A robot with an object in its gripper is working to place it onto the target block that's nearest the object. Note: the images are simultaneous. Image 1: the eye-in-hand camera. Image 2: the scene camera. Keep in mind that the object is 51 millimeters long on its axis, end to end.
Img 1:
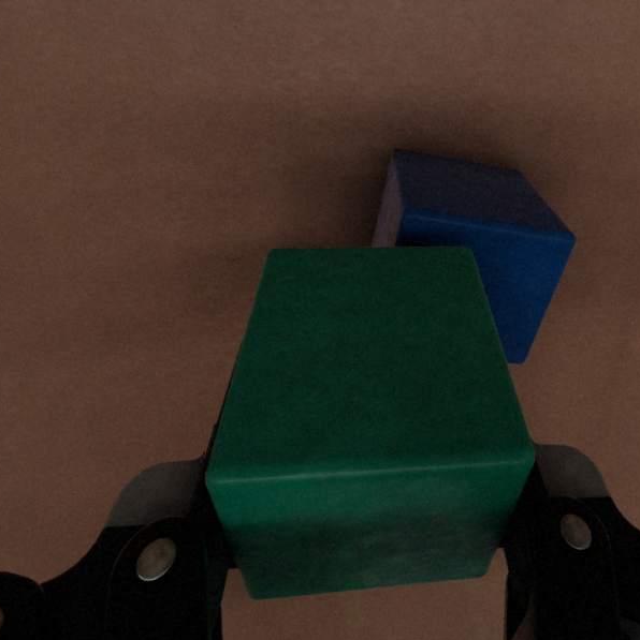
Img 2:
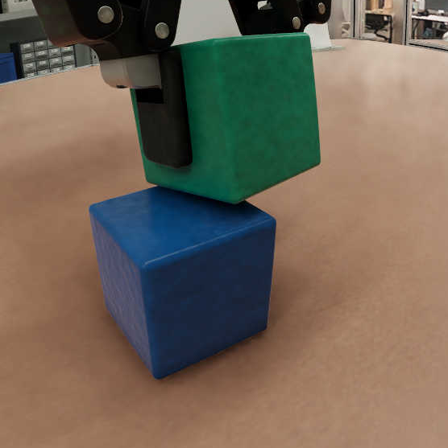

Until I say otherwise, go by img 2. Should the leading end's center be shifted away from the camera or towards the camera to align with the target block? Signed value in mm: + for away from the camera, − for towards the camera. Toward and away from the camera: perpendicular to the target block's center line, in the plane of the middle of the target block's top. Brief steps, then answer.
Img 2: leading end at (233, 174), target block at (177, 209)
Img 1: leading end at (370, 313), target block at (471, 297)
Let g be the gap along the axis, d the offset away from img 2's camera, and s the offset to the right in img 2
s ≈ 20.6 mm
In img 2 it looks 12.2 mm out along the axis: 0.89 g + 0.45 d - 0.04 s = 12.2
In img 1 it looks -27.3 mm across the axis (right is positive): -0.9 d - 0.44 s = -27.3
Solving: g = 4.4 mm, d = 20.3 mm
So: -20.3
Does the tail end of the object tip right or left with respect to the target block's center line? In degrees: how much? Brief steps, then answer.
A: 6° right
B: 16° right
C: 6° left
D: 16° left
Leading end at (233, 174)
50 mm back along its center line: (216, 43)
If it were straight, that would be at (231, 42)
The difference has a component of 14.8 px left
At about 2.83 px/mm, that's 14.8 / 2.83 = 5.2 mm
Its tail end leans asin(5.2 / 50) = 6° that way, so its leading end points right
So: C
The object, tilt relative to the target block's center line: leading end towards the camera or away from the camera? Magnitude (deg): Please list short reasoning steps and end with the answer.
If it were straight, the object would be seen about 68° from end-on
It's seen about 74° from end-on
Its tail end leans 74 - 68 = 6° away from the camera, so its leading end points towards the camera
So: Towards, 6°
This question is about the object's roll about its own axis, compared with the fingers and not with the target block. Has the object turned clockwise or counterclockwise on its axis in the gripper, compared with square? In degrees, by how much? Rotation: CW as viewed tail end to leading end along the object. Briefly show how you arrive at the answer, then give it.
Across its leading end, its midline runs from (184, 194) to (273, 158)
Square in the fingers, that would run from (182, 193) to (275, 159)
So it's rolled about 3° counterclockwise
So: Counterclockwise, 3°
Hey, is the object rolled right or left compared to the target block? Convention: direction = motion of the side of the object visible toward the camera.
Right
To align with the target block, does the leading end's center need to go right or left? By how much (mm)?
Left, 20.6 mm
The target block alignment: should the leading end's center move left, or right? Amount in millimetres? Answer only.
Left, 20.6 mm
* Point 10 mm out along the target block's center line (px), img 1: (479, 322)
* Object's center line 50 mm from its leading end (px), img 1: (374, 537)
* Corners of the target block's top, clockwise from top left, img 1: (405, 210), (580, 238), (525, 367), (370, 352)
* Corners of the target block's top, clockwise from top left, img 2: (86, 203), (200, 172), (278, 217), (142, 265)
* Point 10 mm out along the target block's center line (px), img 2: (175, 183)
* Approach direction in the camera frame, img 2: [0.06, 0.89, 0.46]
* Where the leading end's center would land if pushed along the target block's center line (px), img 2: (233, 184)
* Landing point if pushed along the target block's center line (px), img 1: (370, 302)
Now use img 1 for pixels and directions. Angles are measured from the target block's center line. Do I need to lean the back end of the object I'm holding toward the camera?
Yes.
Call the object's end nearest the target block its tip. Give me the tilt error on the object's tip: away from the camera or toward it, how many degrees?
Toward the camera, 9°
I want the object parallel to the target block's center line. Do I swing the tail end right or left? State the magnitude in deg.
Right, 1°
